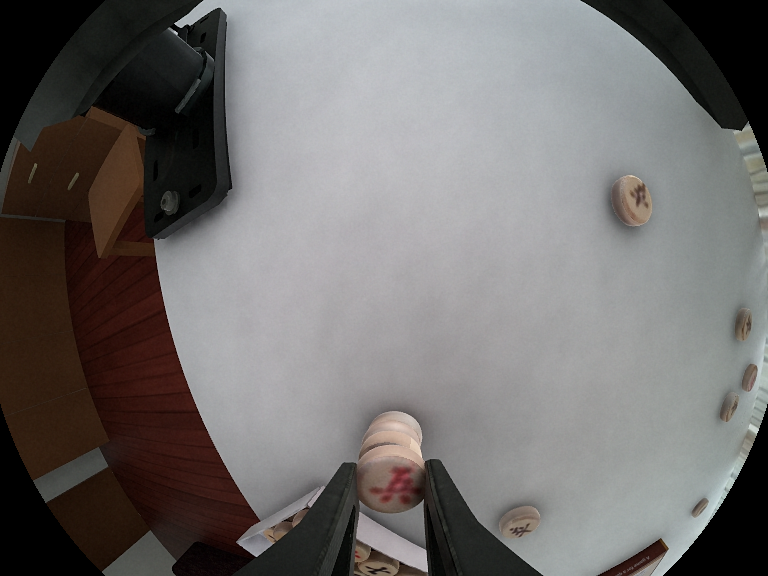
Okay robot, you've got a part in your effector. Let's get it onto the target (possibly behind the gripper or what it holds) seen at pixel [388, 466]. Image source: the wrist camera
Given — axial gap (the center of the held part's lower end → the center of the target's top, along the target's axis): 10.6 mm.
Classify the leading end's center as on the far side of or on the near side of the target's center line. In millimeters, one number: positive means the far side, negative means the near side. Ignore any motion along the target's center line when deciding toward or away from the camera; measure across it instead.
-6
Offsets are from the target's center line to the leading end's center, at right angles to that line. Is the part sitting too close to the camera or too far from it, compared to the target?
Too close
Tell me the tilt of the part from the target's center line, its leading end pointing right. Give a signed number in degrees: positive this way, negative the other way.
-4
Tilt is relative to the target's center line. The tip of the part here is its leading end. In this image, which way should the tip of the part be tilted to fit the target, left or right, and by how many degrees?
Right, 4 degrees
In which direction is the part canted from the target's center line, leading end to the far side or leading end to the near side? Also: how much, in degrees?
12° to the far side
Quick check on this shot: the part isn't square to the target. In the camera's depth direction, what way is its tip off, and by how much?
Away from the camera, 12°
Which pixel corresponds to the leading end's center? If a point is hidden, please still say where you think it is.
[391, 473]
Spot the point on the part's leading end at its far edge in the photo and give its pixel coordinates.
[386, 500]
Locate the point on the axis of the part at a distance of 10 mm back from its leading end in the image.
[391, 487]
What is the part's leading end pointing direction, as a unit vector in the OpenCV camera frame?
[0.04, 0.14, 0.99]
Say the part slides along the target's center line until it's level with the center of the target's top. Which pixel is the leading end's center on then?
[394, 457]
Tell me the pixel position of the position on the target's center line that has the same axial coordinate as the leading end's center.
[385, 483]
